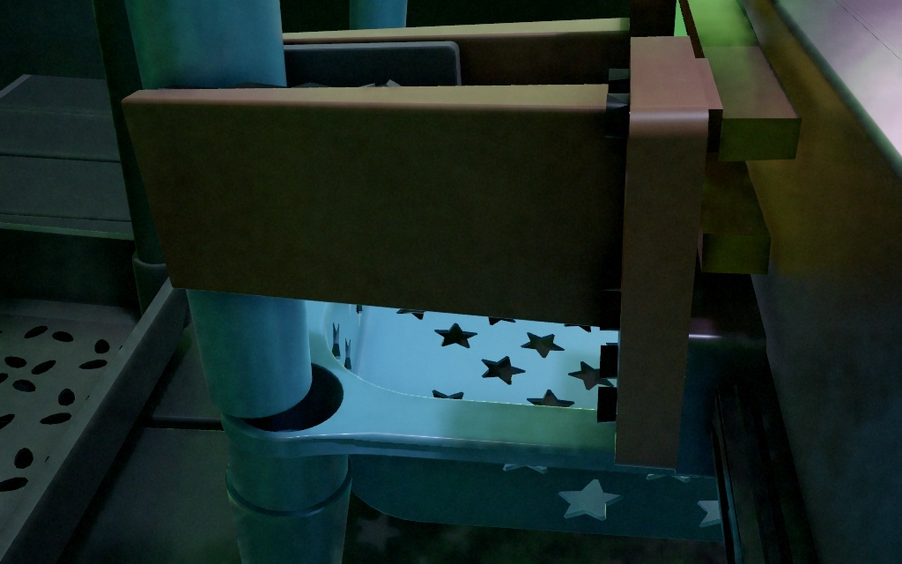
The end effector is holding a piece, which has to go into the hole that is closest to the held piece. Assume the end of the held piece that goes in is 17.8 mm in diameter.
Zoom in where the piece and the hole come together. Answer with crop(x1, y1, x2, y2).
crop(120, 190, 400, 470)
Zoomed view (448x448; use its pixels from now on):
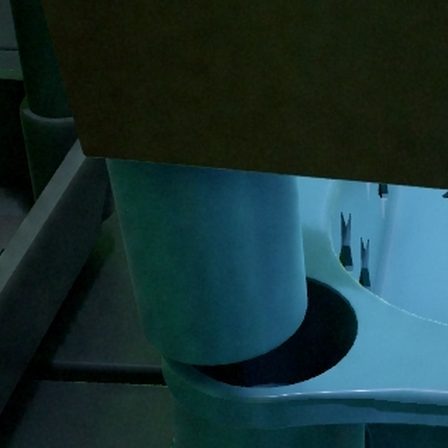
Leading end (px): [226, 319]
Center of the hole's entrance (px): [268, 325]
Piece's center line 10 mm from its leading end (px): [215, 243]
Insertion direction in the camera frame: [-0.08, 0.85, 0.52]
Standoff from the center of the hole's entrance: 2 mm
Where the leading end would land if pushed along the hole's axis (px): [227, 332]
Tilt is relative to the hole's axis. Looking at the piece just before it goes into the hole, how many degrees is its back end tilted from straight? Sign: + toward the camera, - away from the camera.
-3°
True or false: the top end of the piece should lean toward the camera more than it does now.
True
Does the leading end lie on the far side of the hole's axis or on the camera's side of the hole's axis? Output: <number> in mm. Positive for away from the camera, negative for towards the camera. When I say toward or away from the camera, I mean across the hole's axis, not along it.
-1
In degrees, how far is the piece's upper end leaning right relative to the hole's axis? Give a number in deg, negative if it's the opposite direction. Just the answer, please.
-4
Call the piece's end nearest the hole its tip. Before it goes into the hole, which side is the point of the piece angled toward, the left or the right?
It's angled toward the right.
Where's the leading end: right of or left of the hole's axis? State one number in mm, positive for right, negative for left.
-4
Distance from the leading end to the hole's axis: 4 mm
